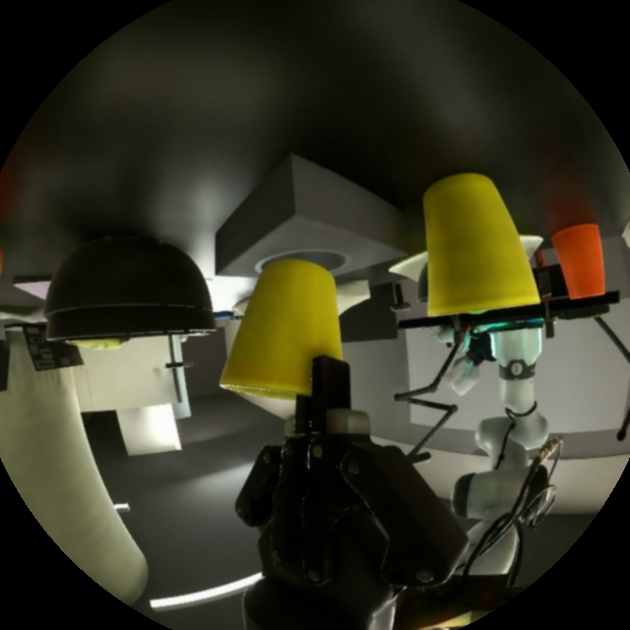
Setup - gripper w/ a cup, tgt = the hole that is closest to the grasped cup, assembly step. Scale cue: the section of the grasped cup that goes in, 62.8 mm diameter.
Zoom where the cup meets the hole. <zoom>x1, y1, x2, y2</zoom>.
<zoom>160, 200, 380, 420</zoom>
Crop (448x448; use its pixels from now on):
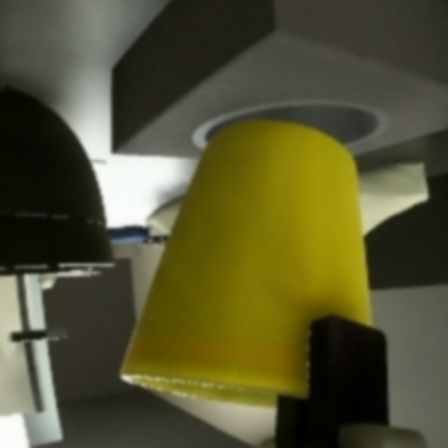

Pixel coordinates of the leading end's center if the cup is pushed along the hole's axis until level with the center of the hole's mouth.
(277, 134)

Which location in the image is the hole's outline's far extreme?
(292, 153)

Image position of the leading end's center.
(279, 163)

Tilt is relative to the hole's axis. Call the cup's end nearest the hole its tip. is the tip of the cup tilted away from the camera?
yes

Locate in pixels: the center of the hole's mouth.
(292, 133)

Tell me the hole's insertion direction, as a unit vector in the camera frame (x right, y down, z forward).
[-0.09, -0.99, 0.06]

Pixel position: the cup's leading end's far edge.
(279, 198)

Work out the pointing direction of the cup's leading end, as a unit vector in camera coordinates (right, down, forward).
[0.09, -0.91, 0.40]

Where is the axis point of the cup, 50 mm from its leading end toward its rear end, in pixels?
(260, 297)

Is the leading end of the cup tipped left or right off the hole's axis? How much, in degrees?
right, 11.0 degrees

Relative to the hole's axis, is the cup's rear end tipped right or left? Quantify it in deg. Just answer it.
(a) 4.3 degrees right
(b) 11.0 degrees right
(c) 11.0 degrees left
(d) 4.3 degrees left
c

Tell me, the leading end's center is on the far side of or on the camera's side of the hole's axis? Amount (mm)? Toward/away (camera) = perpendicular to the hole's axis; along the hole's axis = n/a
Unclear from this view: probably between 5.0 mm to the camera's side and 7.0 mm to the far side. A closer look or another angle would help.

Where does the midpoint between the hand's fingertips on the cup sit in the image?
(335, 335)

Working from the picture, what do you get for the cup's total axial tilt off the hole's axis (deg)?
22.9 degrees
